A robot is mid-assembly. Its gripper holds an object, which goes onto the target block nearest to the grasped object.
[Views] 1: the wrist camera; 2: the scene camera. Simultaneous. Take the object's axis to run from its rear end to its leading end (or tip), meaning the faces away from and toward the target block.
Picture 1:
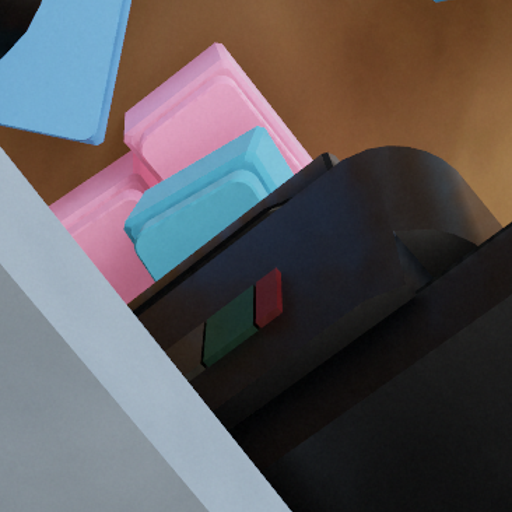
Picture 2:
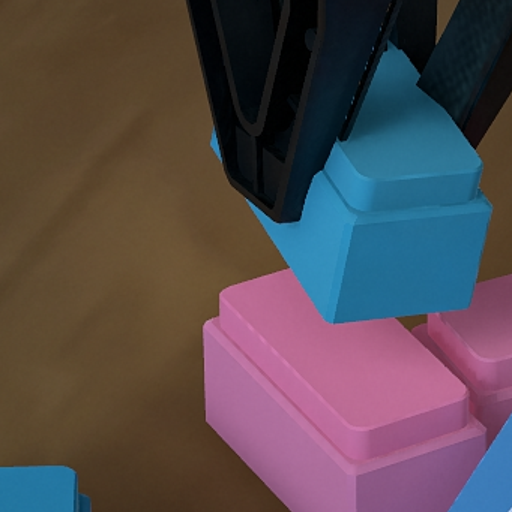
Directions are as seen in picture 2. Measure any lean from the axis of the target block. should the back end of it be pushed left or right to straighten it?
left
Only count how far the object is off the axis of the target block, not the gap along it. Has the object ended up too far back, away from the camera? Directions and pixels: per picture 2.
Yes
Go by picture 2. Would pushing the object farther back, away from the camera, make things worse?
Yes
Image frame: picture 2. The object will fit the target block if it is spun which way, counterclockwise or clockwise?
counterclockwise
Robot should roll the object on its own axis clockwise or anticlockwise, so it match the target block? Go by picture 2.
anticlockwise
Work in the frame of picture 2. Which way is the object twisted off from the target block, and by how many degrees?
Clockwise, 6°
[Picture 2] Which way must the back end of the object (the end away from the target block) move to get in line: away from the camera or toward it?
Away from the camera
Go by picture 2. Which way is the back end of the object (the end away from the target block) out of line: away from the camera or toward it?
Toward it
